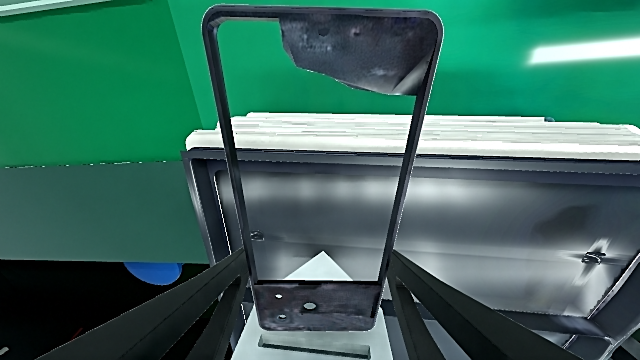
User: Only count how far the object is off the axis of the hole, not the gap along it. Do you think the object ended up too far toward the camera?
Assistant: No

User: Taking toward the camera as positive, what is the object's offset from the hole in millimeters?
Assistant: -2.3 mm

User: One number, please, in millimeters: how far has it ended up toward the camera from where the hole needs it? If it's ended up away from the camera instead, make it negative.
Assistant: -2.3 mm

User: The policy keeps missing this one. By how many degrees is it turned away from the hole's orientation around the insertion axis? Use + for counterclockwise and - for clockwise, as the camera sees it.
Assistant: 5.5°

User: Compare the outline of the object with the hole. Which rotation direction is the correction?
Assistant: Clockwise

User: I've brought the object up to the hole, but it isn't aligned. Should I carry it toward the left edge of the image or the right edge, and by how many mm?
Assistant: The left edge, 2.6 mm

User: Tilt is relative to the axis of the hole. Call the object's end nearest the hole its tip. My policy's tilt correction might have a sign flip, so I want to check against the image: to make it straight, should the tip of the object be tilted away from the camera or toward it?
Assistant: The tip should be tilted toward the camera.

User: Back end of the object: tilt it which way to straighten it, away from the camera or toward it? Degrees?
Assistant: Away from the camera, 2.9°

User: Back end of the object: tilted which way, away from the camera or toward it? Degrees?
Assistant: Toward the camera, 2.9°
